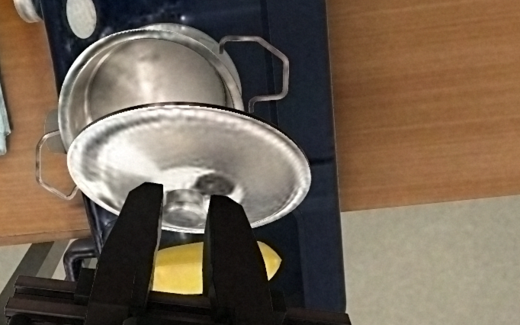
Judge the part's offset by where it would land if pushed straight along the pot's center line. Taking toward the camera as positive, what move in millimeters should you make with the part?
4.8 mm
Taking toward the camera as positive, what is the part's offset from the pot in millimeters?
-4.8 mm
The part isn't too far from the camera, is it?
Yes, it is.
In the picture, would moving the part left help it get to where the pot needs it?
Yes
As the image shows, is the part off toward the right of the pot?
Yes
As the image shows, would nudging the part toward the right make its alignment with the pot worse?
Yes
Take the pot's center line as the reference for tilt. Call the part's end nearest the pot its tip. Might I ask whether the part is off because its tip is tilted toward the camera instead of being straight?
Yes
